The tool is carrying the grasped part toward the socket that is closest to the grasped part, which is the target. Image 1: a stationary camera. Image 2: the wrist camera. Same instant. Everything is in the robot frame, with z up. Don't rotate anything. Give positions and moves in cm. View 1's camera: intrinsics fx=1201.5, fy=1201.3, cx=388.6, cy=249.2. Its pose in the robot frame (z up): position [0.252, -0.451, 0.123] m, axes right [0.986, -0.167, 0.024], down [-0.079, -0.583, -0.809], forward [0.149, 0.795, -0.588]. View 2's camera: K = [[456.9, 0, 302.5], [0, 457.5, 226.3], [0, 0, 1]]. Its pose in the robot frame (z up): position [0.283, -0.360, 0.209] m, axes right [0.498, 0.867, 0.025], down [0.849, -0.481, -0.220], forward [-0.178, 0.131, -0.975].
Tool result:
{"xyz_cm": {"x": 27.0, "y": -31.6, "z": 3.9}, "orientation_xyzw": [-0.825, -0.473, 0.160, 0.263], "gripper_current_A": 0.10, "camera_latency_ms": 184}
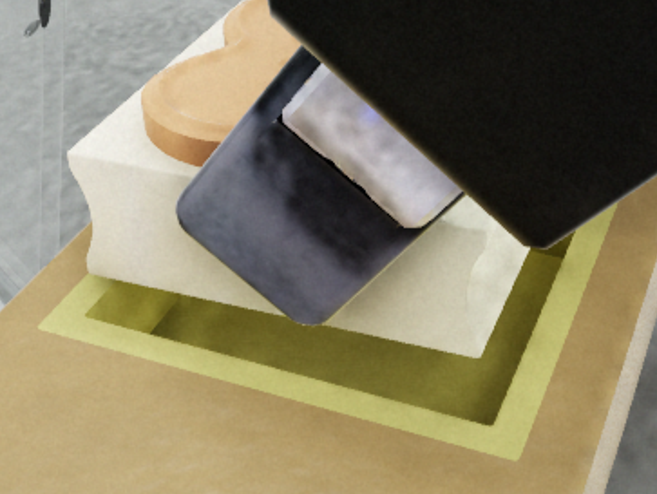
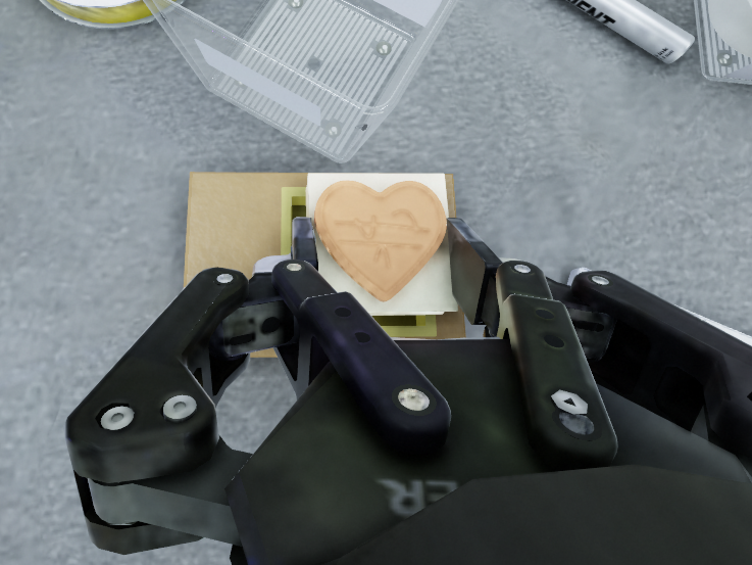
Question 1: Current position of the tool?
{"x": 27.0, "y": -31.6, "z": 3.9}
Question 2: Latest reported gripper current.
0.10 A
